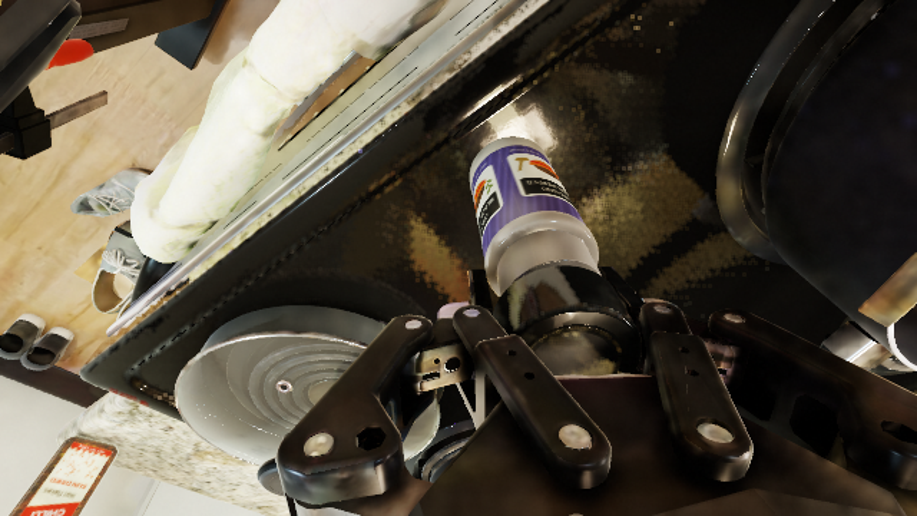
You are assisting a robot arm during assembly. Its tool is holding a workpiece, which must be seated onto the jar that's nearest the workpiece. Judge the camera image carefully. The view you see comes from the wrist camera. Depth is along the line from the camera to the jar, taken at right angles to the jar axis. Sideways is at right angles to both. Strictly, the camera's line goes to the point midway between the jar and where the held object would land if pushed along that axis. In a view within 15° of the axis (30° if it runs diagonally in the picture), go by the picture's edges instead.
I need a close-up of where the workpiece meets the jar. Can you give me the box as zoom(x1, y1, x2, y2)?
zoom(450, 190, 690, 430)
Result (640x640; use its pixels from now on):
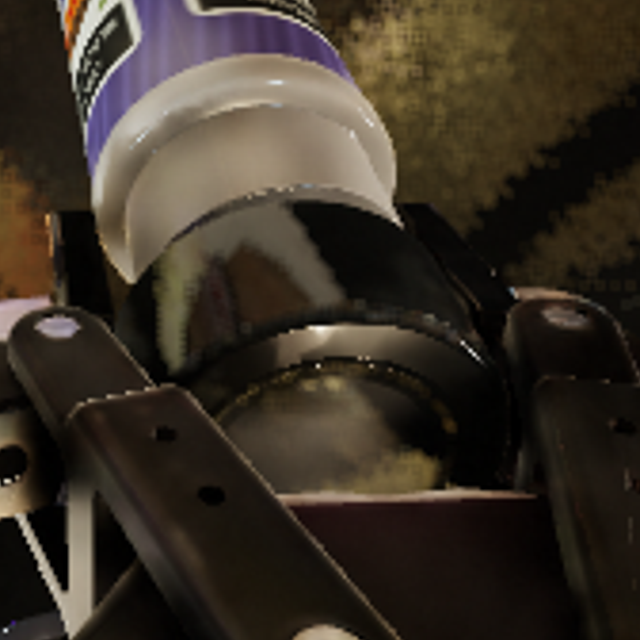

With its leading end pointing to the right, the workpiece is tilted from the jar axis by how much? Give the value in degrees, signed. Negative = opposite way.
0

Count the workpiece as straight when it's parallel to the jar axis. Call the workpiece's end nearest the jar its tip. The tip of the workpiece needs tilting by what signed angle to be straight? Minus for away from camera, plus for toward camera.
+6°
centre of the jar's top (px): (277, 292)
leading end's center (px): (279, 339)
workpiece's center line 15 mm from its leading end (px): (307, 421)
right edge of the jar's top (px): (413, 249)
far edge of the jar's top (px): (306, 376)
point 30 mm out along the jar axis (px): (340, 468)
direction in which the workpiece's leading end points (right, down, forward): [-0.02, -0.53, 0.85]
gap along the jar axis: 10 mm
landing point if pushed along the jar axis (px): (261, 287)
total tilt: 6°
